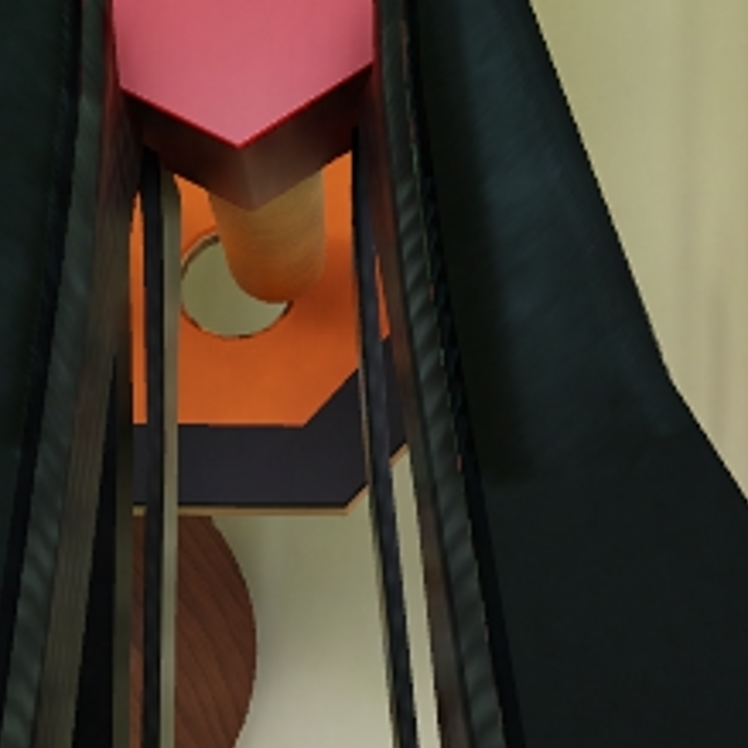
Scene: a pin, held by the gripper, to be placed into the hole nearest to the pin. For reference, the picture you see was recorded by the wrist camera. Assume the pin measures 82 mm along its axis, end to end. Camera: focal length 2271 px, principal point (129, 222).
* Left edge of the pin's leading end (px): (228, 266)
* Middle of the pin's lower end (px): (276, 257)
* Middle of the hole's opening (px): (234, 280)
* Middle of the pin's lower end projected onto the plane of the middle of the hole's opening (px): (279, 274)
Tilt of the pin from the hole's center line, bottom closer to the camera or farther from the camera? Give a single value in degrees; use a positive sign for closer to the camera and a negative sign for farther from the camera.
-13
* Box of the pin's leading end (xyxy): [228, 209, 325, 305]
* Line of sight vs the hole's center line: 22°
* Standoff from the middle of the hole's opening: 3.7 mm
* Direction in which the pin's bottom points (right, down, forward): [0.09, 0.18, 0.98]
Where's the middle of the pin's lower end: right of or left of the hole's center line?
Right
